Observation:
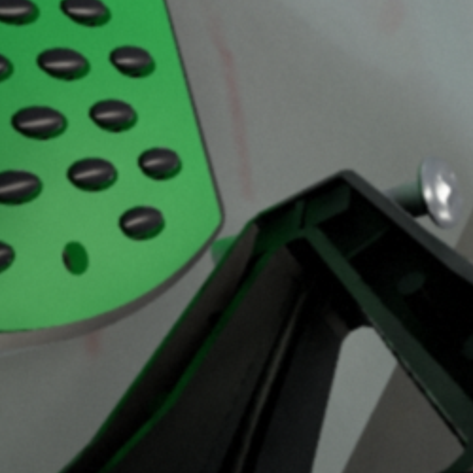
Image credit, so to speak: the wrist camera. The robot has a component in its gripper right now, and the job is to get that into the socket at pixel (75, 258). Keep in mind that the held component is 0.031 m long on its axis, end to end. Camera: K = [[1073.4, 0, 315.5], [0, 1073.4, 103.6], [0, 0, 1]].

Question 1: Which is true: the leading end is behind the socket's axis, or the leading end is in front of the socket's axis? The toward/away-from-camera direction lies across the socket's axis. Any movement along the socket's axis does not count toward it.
Behind
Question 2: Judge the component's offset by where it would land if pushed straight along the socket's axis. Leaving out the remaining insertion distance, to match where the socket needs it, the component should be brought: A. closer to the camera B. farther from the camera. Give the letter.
A
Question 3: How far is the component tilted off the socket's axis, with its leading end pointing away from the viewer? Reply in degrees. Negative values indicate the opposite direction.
-2
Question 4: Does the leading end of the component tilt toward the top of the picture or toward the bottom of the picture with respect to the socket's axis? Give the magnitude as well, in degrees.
0 degrees
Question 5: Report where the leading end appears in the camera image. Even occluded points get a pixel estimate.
[220, 255]
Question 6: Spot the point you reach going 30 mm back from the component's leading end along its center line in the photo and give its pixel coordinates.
[444, 191]
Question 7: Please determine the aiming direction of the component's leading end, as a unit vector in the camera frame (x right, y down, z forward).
[-0.82, 0.29, 0.49]
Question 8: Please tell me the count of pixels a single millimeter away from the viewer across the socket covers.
5.9
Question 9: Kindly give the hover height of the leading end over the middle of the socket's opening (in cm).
1.85 cm
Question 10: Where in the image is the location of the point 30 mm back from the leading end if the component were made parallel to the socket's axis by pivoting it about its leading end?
[441, 193]
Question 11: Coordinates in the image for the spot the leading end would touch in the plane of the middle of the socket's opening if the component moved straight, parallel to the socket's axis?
[109, 287]
